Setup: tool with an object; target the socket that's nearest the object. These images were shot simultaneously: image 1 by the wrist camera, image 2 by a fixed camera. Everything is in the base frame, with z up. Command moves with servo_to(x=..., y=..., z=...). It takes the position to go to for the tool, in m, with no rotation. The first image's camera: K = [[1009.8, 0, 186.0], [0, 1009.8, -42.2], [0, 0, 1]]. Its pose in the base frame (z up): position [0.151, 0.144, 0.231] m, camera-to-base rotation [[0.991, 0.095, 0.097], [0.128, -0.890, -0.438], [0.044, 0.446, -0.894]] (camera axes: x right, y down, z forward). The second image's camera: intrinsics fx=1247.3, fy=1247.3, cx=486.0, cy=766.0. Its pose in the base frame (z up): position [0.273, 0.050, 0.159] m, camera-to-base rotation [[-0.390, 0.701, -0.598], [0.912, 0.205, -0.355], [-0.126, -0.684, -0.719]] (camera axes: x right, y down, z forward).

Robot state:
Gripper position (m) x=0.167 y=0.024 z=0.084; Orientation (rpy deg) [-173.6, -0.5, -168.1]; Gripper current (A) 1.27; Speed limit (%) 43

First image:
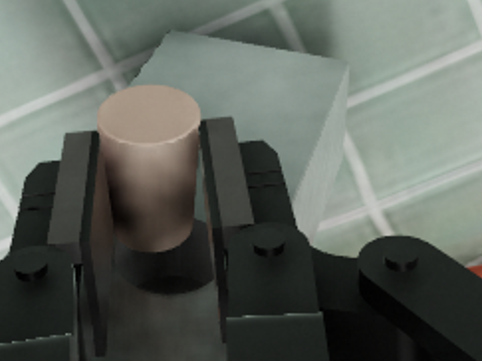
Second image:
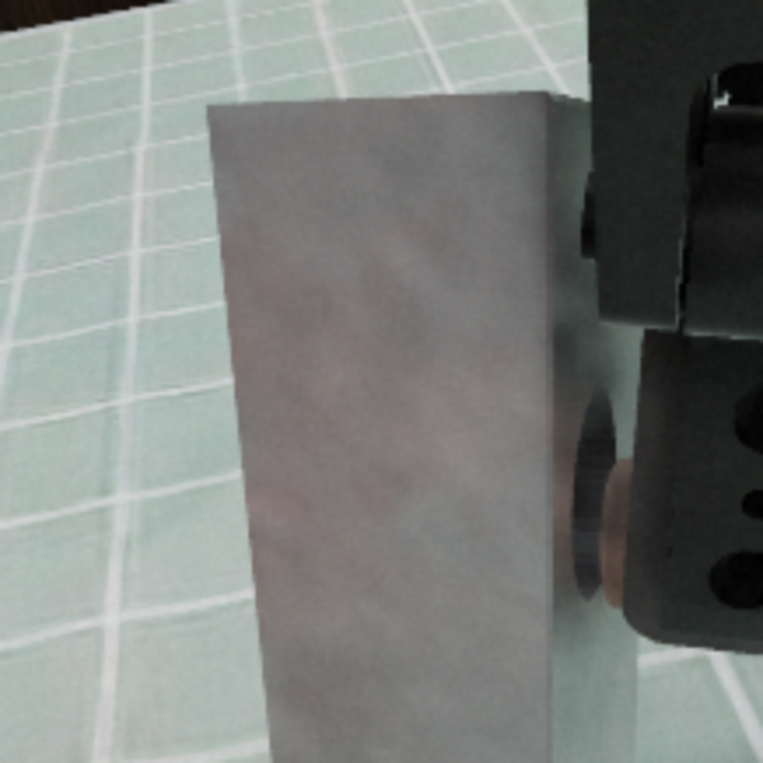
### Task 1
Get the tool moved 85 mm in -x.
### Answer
servo_to(x=0.082, y=0.024, z=0.084)
